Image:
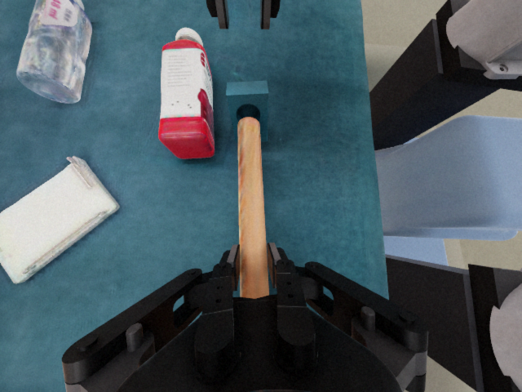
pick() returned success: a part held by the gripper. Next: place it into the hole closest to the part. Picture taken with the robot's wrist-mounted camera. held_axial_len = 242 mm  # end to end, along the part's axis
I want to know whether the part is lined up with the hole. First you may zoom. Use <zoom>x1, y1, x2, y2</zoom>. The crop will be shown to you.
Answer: <zoom>190, 90, 320, 220</zoom>
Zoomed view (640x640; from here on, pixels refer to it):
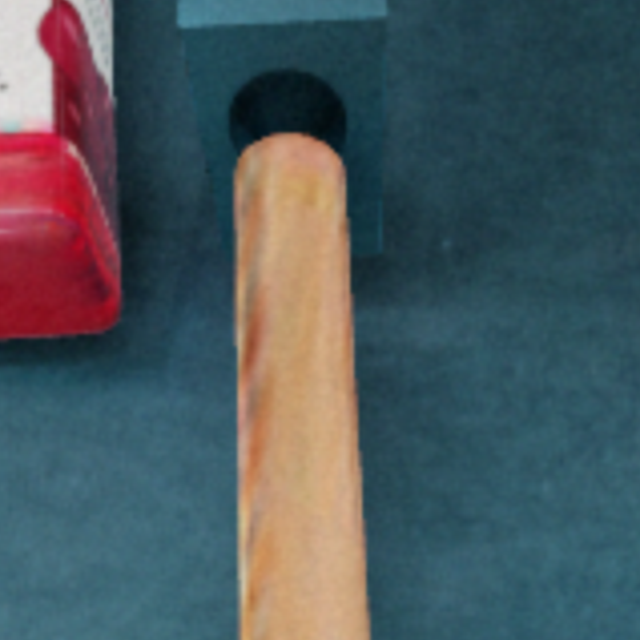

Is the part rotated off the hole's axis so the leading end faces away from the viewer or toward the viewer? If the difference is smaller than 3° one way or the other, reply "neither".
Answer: Toward

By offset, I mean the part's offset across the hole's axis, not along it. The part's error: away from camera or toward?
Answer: Away from the camera.

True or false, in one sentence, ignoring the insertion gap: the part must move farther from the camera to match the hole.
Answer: False, it must not move farther from the camera.
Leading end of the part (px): (289, 170)
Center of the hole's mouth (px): (287, 127)
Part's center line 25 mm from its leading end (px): (293, 260)
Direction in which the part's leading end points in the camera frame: [-0.05, -0.96, 0.27]
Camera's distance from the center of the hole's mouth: 21.9 cm
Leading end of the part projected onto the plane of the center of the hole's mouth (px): (288, 133)
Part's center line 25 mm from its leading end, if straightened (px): (292, 245)
